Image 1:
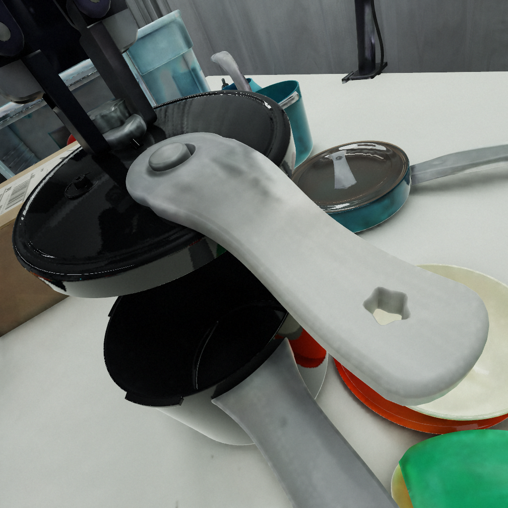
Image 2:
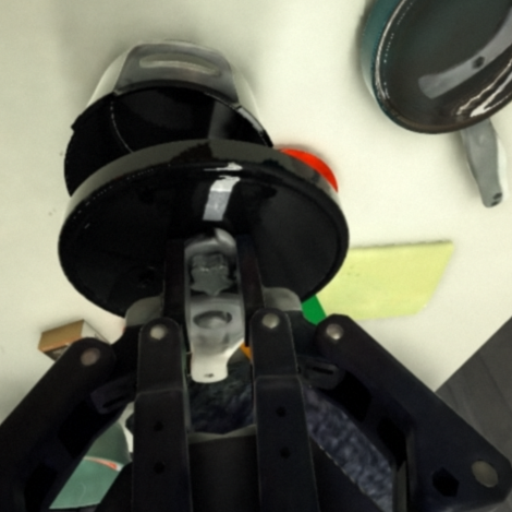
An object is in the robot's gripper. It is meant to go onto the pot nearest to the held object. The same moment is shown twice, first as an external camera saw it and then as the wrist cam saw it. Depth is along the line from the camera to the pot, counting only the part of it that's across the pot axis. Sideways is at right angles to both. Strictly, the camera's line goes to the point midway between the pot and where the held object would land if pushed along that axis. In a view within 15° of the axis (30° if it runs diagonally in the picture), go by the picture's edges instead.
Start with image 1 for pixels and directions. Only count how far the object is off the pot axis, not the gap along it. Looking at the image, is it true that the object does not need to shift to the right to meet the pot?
Yes

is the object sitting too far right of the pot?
yes

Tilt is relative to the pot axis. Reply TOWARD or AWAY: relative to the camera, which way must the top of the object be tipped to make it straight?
AWAY

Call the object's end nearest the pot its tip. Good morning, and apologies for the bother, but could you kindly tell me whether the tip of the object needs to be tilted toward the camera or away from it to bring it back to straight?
Toward

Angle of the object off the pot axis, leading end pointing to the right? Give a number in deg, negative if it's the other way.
-1

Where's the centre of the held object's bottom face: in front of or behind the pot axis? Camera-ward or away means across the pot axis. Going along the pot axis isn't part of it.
behind
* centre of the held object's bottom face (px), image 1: (161, 181)
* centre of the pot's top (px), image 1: (196, 289)
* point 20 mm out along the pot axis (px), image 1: (176, 264)
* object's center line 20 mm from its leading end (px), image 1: (136, 142)
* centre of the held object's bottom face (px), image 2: (209, 245)
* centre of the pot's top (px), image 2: (174, 185)
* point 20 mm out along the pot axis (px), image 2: (173, 209)
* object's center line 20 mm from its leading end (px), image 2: (211, 283)
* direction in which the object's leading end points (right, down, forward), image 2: [-0.11, -0.78, 0.62]
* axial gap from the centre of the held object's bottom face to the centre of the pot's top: 55 mm
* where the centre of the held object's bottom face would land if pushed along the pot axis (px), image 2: (206, 175)
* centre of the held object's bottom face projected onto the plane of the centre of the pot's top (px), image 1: (215, 263)

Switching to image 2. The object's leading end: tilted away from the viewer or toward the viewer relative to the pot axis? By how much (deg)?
9° toward

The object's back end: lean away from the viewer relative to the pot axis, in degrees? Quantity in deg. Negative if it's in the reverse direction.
9
